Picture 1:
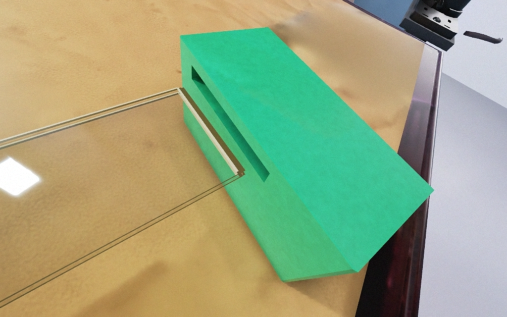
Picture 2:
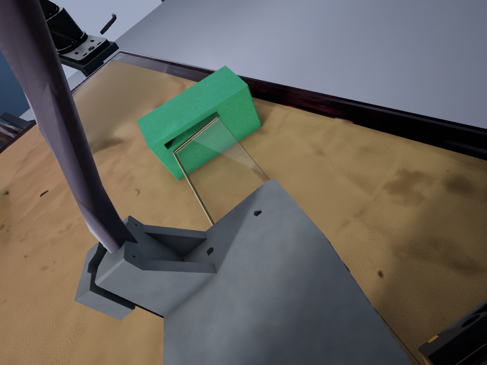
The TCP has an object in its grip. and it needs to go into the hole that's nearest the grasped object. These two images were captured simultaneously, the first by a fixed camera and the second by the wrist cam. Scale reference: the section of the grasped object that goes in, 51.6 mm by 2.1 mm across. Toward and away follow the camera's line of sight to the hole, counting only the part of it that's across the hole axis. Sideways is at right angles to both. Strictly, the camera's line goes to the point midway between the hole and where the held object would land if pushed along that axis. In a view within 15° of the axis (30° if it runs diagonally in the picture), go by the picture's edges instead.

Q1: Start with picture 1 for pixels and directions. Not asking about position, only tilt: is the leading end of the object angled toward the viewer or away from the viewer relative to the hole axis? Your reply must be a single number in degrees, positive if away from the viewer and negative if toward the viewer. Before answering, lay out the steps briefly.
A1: If it were straight, the object would be seen about 69° from end-on
It's seen about 74° from end-on
Its back end leans 74 - 69 = 5° away from the viewer, so its leading end points toward the viewer
Answer: -5
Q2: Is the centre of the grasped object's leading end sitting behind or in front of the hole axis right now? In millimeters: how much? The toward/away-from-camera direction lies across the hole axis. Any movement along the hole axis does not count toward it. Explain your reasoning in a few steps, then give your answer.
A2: Picture 1: leading end at (211, 123), hole at (224, 118)
Picture 2: leading end at (194, 133), hole at (192, 130)
Let g be the gap along the axis, d the offset away from picture 1's camera, and s the offset downward in picture 1
s ≈ 0.0 mm
In picture 1 it looks 5.3 mm out along the axis: 0.91 g + 0.42 d = 5.3
In picture 2 it looks -0.1 mm across the axis (right is positive): -0.61 d + 0.79 s = -0.1
Solving: g = 5.7 mm, d = 0.2 mm
Answer: Behind, 0.2 mm
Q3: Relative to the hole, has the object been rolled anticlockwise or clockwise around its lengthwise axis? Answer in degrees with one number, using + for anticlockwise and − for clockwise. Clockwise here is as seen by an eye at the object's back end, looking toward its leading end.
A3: +11
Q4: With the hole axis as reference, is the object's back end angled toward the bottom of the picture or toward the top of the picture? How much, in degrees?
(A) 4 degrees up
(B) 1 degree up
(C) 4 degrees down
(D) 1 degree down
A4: C
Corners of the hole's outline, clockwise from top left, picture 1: (191, 64), (269, 173), (264, 182), (191, 78)
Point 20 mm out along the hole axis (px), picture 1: (172, 135)
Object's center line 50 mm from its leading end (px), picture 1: (48, 187)
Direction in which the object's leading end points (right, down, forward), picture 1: [0.83, -0.42, 0.38]
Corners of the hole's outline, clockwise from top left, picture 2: (163, 144), (217, 110), (220, 116), (167, 149)
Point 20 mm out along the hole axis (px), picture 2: (200, 142)
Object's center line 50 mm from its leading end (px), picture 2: (220, 171)
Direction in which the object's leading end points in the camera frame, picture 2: [-0.49, -0.69, 0.53]
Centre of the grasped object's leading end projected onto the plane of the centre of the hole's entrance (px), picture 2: (192, 130)
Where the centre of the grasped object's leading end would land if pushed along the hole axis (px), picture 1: (224, 118)
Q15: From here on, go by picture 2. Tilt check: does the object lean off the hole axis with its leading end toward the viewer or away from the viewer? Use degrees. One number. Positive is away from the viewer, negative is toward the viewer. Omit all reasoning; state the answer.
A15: -6
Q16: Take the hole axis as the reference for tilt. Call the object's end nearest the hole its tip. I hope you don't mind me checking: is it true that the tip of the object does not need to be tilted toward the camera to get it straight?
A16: Yes
